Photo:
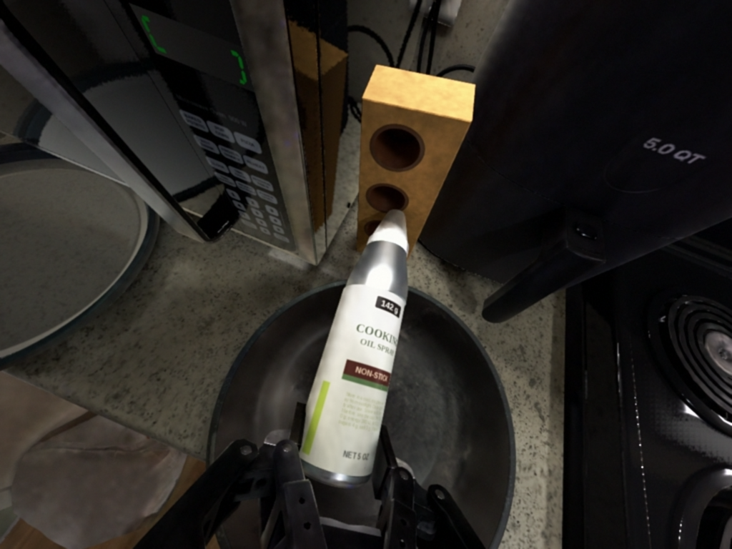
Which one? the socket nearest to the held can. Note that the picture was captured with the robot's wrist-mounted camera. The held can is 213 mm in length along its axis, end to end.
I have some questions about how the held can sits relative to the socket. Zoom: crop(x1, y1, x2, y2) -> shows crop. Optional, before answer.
crop(310, 130, 520, 340)
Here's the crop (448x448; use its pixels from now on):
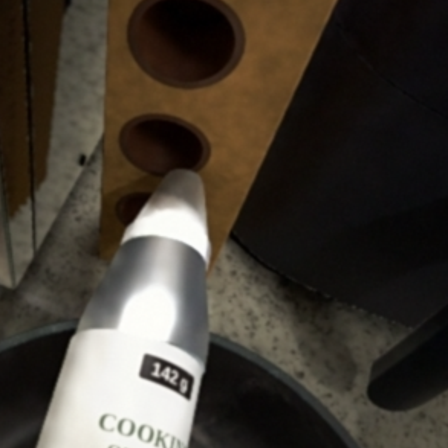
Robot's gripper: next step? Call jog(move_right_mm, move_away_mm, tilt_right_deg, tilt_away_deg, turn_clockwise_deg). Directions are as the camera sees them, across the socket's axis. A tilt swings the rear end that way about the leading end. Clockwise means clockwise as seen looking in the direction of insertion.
jog(-13.1, -8.9, 1, 0, 0)
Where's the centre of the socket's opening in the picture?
(164,147)
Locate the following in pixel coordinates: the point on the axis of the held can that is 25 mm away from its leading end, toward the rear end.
(173,221)
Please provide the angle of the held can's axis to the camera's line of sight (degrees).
50
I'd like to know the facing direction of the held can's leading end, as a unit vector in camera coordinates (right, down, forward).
[0.25, -0.87, 0.42]
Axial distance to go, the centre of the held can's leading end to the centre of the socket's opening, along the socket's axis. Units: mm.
7 mm
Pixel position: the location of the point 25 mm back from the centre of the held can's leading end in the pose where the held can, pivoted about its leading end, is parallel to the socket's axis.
(174,221)
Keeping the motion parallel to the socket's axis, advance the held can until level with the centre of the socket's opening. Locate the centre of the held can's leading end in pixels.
(187,167)
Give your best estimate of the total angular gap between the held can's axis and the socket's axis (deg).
1
